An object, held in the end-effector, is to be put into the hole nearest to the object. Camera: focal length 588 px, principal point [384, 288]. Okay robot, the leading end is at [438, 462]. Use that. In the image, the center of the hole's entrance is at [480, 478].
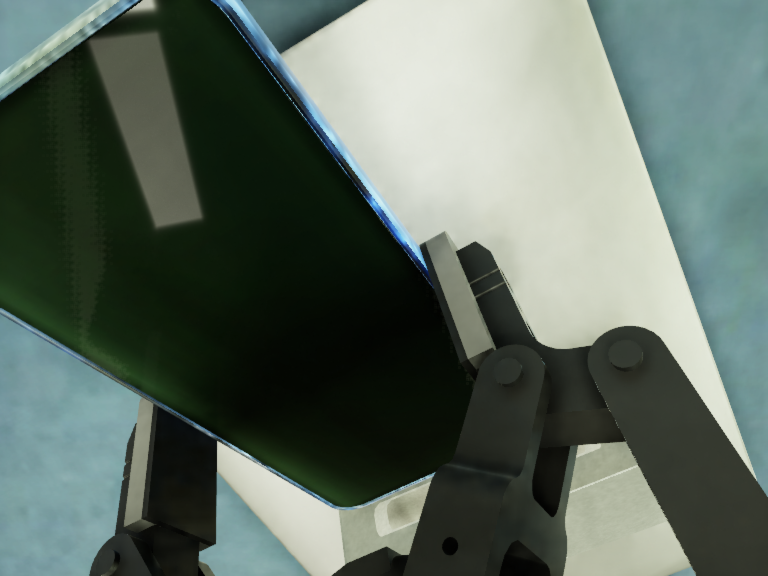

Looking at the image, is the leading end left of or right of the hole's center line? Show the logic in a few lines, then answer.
Leading end at [438, 462], hole at [480, 478]
Gap along the axis ≈ 25.4 mm
Pushed straight in, it lands at [464, 491]
Its miss has a component of 17.4 px left
Scale that way ≈ 2.62 px/mm
Offset = 17.4 / 2.62 = 6.6 mm
Final answer: Left
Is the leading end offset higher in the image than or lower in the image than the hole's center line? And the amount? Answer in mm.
Lower, 3.6 mm
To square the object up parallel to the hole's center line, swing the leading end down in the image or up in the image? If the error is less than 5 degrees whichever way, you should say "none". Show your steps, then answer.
Leading end at [438, 462]
50 mm back along its center line: [364, 398]
If it were straight, that would be at [369, 390]
The difference has a component of 6.8 px down in the image
At about 3.04 px/mm, that's 6.8 / 3.04 = 2.2 mm
Its rear end leans asin(2.2 / 50) = 3° that way, so its leading end points up in the image
Final answer: none
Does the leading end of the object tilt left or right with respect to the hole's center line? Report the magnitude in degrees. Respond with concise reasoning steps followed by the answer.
Leading end at [438, 462]
50 mm back along its center line: [364, 398]
If it were straight, that would be at [369, 390]
The difference has a component of 5.0 px left
At about 3.25 px/mm, that's 5.0 / 3.25 = 1.5 mm
Its rear end leans asin(1.5 / 50) = 2° that way, so its leading end points right
Final answer: Right, 2 degrees
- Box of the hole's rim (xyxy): [385, 423, 587, 530]
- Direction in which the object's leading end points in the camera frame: [0.48, 0.56, 0.68]
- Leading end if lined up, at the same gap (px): [455, 448]
